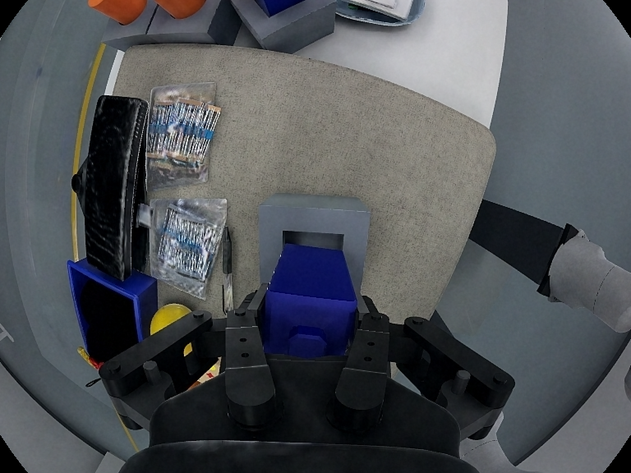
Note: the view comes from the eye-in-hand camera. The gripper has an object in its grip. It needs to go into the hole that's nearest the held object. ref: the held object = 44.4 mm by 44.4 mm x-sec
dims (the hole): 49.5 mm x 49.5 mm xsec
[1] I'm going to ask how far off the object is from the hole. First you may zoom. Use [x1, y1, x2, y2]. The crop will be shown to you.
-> [200, 190, 400, 390]
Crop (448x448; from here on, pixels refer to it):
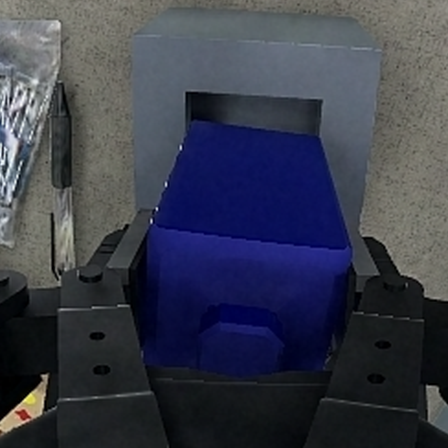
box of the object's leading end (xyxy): [180, 118, 321, 249]
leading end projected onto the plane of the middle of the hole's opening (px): [249, 170]

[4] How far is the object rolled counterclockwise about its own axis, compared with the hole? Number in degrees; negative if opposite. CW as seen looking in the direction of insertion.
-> -4

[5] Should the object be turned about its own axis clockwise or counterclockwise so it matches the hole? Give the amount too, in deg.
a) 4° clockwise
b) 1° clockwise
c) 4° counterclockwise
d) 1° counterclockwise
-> c

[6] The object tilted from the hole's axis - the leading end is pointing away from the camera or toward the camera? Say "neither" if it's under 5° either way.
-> neither

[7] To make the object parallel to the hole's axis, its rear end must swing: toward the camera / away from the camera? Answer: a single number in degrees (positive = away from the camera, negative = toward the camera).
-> 2
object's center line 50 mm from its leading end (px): [243, 260]
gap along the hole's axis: 14.2 mm
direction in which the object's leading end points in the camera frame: [0.01, -0.26, 0.96]

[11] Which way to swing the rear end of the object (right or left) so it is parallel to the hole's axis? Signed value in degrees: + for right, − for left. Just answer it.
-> -1
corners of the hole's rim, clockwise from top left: [184, 90], [323, 98], [311, 221], [183, 213]

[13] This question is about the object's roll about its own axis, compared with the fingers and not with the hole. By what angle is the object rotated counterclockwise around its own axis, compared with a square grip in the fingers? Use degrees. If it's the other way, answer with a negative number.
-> -6
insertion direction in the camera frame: [0.02, -0.29, 0.96]

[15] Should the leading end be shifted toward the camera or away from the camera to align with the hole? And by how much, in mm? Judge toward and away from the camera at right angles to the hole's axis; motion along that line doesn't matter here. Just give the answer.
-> toward, 4.8 mm

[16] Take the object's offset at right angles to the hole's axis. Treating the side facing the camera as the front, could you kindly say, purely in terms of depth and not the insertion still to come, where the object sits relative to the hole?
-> Behind it
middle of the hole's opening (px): [250, 158]
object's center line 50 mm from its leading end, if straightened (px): [240, 265]
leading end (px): [248, 187]
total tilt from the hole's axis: 2°
